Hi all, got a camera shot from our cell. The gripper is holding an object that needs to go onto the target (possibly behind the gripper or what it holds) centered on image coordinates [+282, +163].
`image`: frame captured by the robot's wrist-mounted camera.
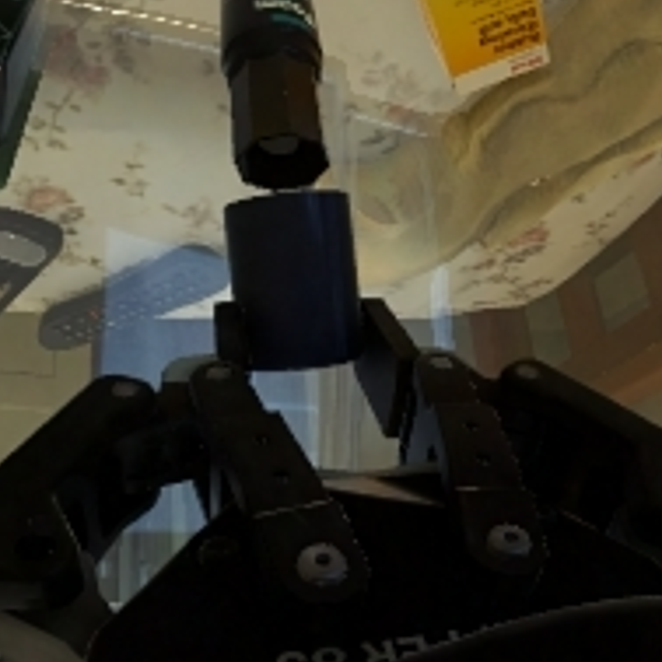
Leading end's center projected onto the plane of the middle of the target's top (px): (281, 151)
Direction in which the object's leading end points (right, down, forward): [-0.10, -0.99, 0.07]
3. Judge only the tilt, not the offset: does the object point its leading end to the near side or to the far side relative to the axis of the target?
Near side
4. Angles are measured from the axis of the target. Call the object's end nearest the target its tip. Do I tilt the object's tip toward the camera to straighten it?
No.
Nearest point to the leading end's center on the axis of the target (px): (286, 213)
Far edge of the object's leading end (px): (285, 210)
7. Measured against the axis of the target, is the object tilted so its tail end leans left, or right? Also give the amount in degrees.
Right, 2°
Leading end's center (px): (285, 201)
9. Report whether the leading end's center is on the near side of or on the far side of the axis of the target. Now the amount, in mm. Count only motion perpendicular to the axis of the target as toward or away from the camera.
Near side, 5.9 mm
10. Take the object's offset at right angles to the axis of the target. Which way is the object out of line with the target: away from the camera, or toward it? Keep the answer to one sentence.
It is out of line toward the camera.
